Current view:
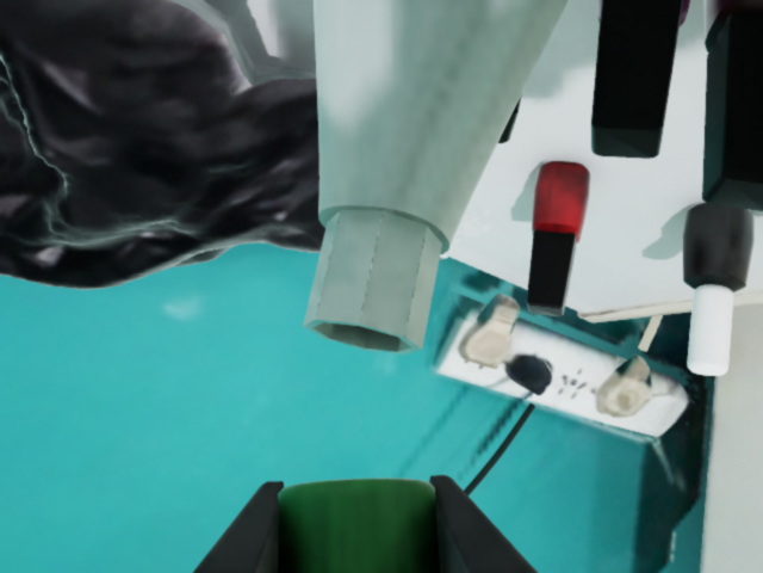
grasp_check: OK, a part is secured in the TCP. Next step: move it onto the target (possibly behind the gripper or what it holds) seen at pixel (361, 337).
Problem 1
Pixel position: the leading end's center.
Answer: (356, 485)
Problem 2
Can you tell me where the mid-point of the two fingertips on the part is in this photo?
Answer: (357, 509)
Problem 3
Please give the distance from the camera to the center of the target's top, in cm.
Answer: 11.0 cm
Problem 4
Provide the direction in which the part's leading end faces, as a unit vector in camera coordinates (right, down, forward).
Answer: [-0.04, -0.94, 0.34]
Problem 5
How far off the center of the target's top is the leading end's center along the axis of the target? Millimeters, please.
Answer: 20.7 mm
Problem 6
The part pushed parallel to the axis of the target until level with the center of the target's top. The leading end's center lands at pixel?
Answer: (384, 346)
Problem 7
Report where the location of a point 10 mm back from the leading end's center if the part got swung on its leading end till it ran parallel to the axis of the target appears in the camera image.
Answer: (341, 557)
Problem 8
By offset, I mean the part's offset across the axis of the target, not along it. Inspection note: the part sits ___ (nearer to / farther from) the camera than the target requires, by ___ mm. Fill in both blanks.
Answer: Farther from, 2.9 mm
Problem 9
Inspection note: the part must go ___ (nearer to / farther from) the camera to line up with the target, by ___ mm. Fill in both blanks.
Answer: Nearer to, 2.9 mm
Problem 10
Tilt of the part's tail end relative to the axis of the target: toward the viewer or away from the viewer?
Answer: Toward
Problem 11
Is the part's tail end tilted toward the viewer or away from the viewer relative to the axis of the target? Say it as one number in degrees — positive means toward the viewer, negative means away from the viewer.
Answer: 5
